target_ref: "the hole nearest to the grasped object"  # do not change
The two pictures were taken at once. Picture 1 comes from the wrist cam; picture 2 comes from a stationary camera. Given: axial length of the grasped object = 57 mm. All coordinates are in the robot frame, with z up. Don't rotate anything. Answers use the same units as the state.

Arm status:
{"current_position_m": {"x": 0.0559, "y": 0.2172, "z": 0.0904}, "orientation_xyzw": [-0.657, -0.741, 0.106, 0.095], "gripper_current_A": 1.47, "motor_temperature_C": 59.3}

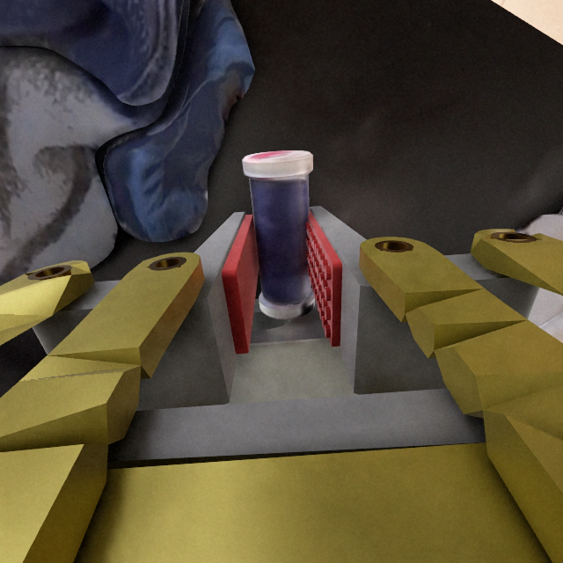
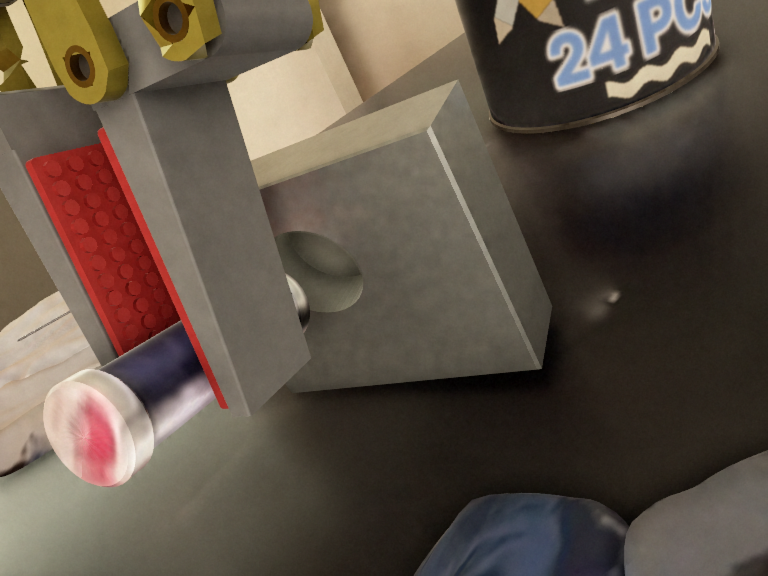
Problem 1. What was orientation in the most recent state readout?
[-0.657, -0.741, 0.106, 0.095]

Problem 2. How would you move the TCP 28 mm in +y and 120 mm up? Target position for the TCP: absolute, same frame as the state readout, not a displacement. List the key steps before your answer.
Now at {"x": 0.0559, "y": 0.2172, "z": 0.0904}
Move by {"x": 0.0000, "y": 0.0280, "z": 0.1200}
x: 0.0559 + 0.0000 = 0.0559
y: 0.2172 + 0.0280 = 0.2452
z: 0.0904 + 0.1200 = 0.2104
Answer: {"x": 0.0559, "y": 0.2452, "z": 0.2104}
